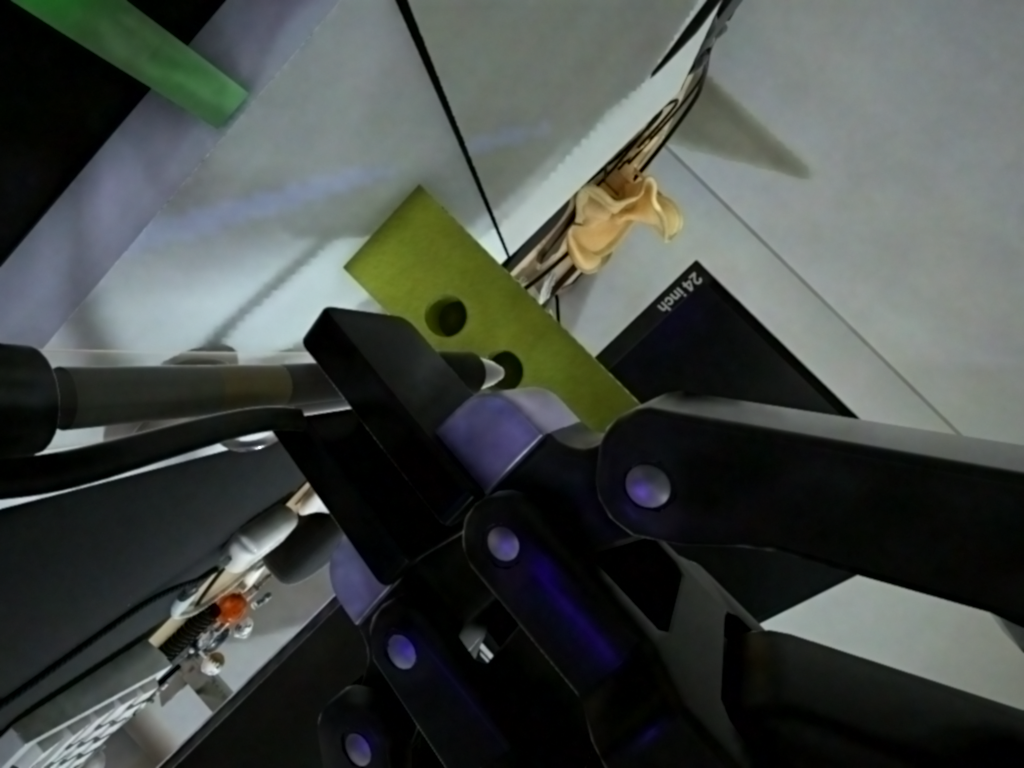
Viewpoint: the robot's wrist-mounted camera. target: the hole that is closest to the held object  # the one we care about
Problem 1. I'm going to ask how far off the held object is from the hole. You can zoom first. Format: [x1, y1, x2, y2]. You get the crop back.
[430, 310, 540, 420]
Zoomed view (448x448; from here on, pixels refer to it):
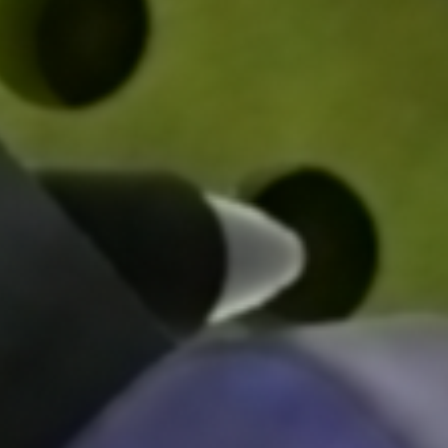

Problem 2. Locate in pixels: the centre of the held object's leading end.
(279, 255)

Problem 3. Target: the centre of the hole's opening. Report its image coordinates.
(290, 251)

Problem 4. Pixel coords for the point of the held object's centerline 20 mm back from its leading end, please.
(130, 264)

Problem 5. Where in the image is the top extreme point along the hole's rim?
(290, 161)

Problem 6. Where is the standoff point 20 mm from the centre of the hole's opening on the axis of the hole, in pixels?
(254, 258)

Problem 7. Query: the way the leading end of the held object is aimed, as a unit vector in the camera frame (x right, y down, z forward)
[0.42, -0.04, 0.91]

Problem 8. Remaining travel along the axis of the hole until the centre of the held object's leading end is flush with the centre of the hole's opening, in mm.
Can't tell exactly when looking along the axis: roughly 0 to 13 mm. A side view would help.

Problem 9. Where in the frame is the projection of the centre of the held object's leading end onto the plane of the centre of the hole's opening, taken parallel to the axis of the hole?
(291, 253)

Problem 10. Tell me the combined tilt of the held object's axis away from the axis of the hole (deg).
19.5 degrees
